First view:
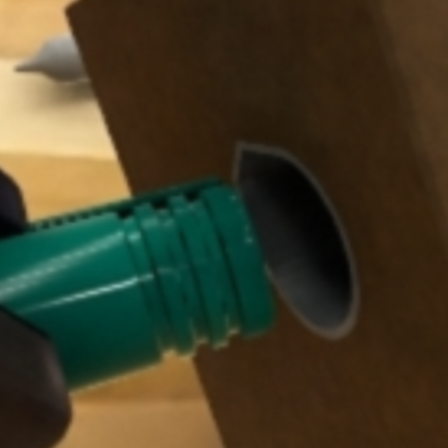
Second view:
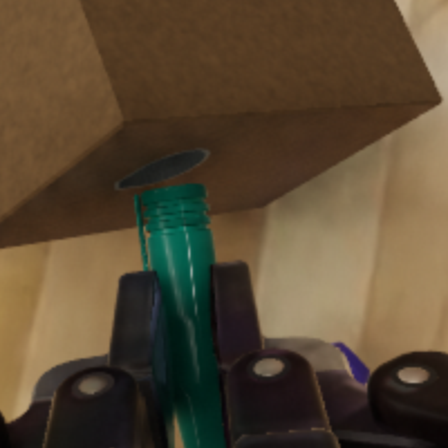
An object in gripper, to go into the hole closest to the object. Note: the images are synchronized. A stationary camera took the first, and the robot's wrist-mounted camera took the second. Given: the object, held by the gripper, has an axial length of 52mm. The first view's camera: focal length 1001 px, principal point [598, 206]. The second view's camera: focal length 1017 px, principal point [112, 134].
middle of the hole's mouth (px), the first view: [291, 235]
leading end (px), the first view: [249, 249]
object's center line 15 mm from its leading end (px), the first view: [40, 310]
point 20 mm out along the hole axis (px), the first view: [32, 332]
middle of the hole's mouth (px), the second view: [161, 170]
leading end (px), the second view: [169, 188]
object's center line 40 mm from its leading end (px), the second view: [201, 412]
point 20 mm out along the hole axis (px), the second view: [200, 272]
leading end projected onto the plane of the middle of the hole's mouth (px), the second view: [162, 169]
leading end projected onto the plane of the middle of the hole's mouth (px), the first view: [292, 233]
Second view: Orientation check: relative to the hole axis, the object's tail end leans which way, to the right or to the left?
left
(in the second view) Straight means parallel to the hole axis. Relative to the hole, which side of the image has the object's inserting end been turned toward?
Right
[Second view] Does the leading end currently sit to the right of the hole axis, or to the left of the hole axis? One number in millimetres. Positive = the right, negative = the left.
0.0
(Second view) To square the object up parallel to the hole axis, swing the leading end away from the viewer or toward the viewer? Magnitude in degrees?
away, 9 degrees
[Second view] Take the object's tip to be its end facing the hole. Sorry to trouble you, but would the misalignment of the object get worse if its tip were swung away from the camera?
No
